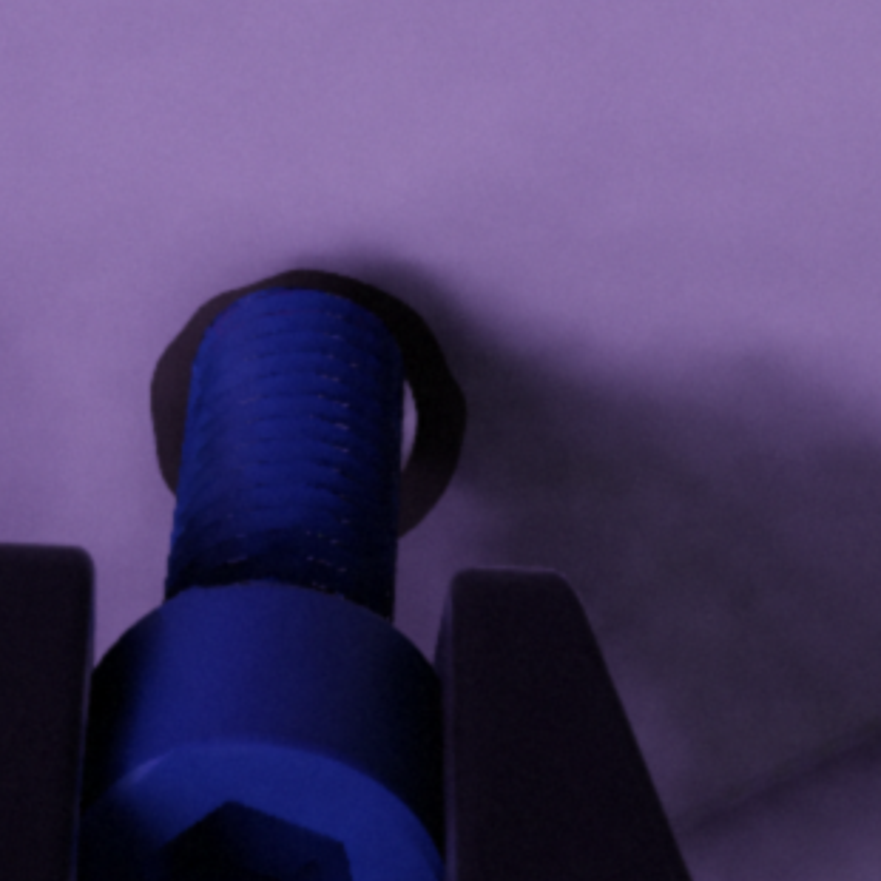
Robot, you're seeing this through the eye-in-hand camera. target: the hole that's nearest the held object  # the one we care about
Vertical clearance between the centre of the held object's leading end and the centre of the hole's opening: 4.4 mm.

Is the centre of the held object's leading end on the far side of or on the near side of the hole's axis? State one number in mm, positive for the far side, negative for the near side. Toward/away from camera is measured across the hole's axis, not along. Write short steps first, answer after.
Leading end at (299, 363), hole at (306, 421)
Gap along the axis ≈ 4.4 mm
Pushed straight in, it lands at (304, 317)
Its miss has a component of 103.2 px to the near side
Scale that way ≈ 22.88 px/mm
Offset = 103.2 / 22.88 = 4.5 mm
=> -4.5
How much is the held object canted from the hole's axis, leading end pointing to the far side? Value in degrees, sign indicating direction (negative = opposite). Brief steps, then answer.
If it were straight, the held object would be seen about 24° from end-on
It's seen about 36° from end-on
Its back end leans 36 - 24 = 12° to the far side, so its leading end points to the near side
=> -12
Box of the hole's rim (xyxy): [197, 320, 417, 519]
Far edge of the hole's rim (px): (296, 520)
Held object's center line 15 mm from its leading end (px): (277, 612)
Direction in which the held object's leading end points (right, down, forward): [0.01, -0.50, 0.87]
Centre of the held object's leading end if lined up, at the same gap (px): (302, 470)
